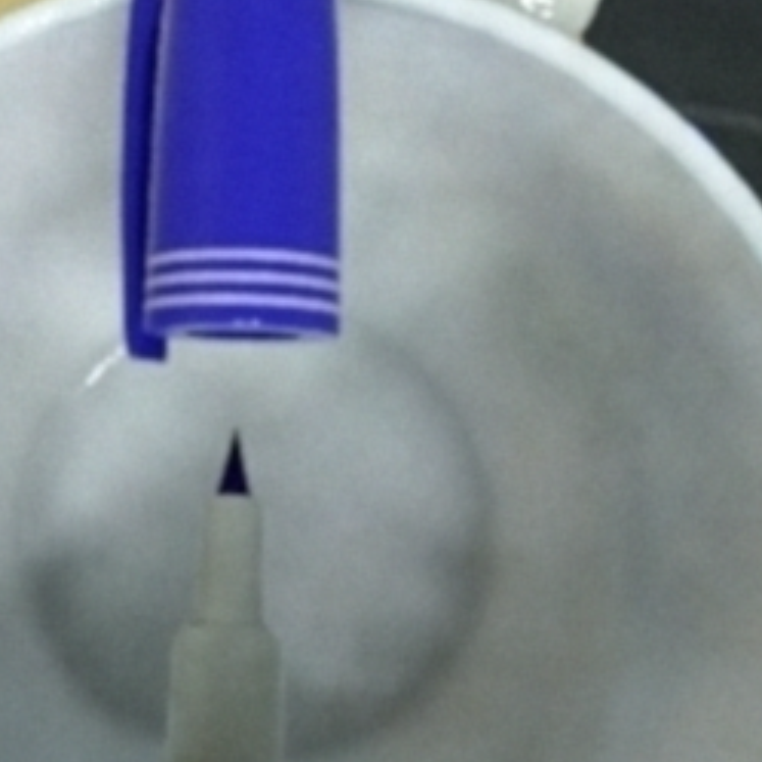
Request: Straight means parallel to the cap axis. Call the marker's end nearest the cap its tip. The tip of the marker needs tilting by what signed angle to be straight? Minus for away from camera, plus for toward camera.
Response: +16°
